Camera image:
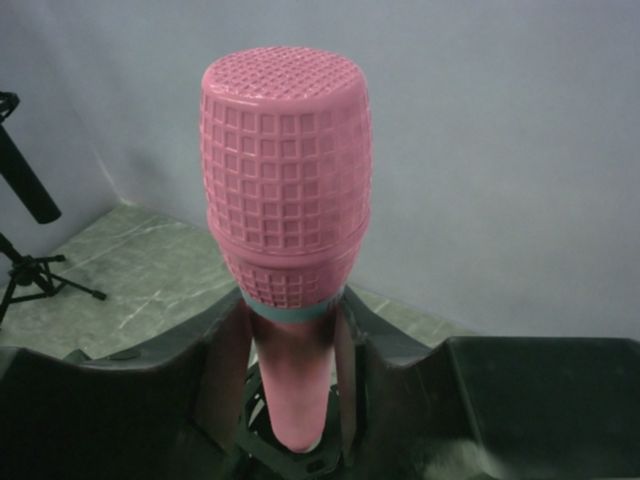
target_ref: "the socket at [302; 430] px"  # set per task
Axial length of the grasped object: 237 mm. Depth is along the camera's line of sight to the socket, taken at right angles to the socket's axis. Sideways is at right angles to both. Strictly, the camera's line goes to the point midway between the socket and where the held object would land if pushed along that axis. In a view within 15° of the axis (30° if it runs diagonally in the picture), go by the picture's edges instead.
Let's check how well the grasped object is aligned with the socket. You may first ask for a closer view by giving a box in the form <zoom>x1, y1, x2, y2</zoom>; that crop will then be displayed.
<zoom>260, 370, 370, 480</zoom>
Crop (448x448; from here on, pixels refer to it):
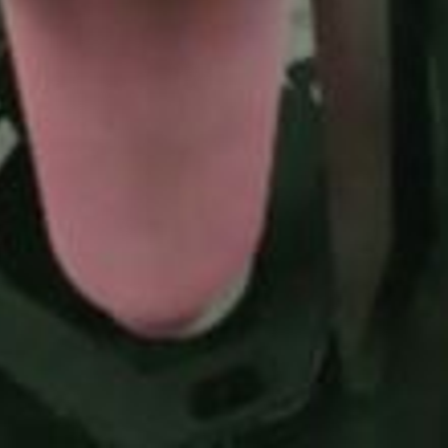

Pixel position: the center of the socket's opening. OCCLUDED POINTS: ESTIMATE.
(174, 247)

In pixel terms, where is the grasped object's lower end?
(159, 285)

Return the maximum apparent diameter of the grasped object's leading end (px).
110

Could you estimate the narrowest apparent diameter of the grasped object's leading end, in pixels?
102

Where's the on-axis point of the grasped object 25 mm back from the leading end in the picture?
(157, 229)

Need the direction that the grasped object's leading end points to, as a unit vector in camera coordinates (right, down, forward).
[-0.03, 0.72, 0.69]

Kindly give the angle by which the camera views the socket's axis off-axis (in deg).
19

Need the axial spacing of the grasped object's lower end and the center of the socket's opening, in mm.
23.5

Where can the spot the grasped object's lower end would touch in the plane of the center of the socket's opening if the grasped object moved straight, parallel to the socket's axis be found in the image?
(179, 327)

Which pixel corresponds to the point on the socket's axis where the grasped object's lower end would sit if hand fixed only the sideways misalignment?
(154, 200)

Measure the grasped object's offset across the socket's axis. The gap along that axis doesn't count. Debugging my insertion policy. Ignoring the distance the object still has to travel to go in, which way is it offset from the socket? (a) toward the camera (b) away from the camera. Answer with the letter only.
a

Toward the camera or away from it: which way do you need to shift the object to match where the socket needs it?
Away
